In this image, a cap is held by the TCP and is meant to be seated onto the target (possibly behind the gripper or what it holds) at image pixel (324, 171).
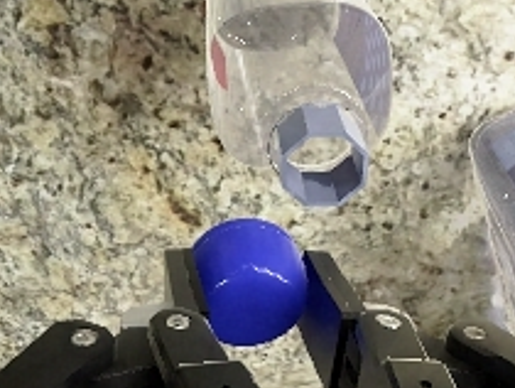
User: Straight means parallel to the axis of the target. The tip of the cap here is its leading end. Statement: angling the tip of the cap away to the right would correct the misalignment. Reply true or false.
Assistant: true

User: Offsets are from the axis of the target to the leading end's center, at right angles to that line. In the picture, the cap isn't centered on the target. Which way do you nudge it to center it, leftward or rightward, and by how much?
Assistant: Rightward, 26.7 mm

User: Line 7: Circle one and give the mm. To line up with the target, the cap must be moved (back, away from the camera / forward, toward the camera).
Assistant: Forward, toward the camera, 13.4 mm

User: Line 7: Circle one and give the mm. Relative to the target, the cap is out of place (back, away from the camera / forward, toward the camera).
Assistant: Back, away from the camera, 13.4 mm

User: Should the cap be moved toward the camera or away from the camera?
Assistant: toward the camera
